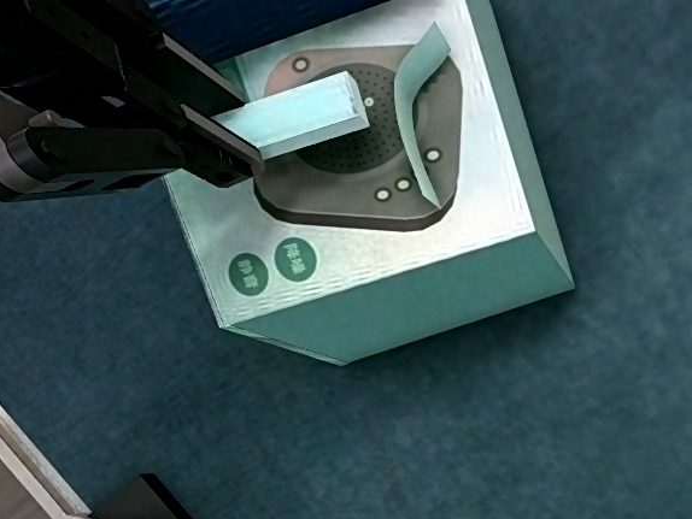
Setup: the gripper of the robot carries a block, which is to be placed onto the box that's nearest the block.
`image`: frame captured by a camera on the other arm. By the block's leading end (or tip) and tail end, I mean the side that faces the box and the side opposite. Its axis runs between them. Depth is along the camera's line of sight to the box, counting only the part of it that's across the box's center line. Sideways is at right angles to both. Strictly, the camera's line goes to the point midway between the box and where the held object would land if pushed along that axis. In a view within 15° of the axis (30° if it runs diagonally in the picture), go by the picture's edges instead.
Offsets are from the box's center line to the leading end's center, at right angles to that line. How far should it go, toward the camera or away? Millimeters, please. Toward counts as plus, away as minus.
+12.0 mm
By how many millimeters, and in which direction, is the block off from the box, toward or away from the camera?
12.0 mm away from the camera
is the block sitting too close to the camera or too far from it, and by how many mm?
too far from the camera, 12.0 mm
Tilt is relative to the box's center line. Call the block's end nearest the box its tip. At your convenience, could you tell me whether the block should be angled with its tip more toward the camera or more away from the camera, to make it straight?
Away
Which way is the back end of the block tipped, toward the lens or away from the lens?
Away from the lens
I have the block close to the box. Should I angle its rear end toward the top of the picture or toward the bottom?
Bottom
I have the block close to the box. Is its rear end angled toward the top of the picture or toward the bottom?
Top
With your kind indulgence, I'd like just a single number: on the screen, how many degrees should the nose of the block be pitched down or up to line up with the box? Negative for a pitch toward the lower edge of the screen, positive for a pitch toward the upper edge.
+3°
